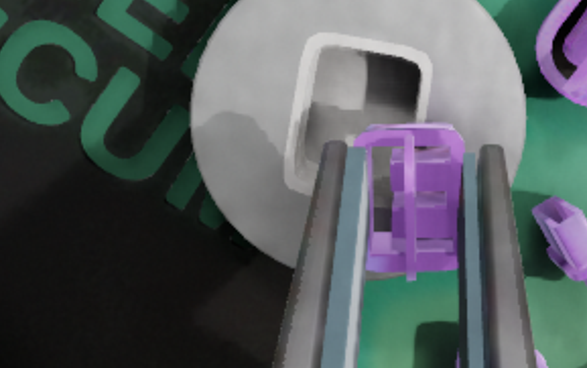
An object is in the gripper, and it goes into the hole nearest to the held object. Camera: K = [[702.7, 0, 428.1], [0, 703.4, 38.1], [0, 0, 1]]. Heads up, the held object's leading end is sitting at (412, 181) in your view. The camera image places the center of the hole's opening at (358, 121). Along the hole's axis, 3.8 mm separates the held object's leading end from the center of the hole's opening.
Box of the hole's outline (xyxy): [289, 40, 428, 200]
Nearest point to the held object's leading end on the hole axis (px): (357, 126)
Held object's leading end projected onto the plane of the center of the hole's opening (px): (412, 175)

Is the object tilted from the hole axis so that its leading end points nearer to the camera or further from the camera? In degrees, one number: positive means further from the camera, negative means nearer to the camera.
-1

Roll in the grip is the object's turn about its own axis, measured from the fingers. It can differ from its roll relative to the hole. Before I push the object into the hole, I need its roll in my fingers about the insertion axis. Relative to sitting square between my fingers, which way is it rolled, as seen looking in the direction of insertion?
Counterclockwise

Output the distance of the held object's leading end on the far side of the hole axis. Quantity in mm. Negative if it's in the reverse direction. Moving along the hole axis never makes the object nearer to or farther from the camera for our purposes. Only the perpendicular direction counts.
10

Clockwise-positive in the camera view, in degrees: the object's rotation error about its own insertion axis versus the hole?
-11°

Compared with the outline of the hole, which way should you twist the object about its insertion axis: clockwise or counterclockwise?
Twist it clockwise.

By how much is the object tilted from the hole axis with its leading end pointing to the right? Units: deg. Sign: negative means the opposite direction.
1
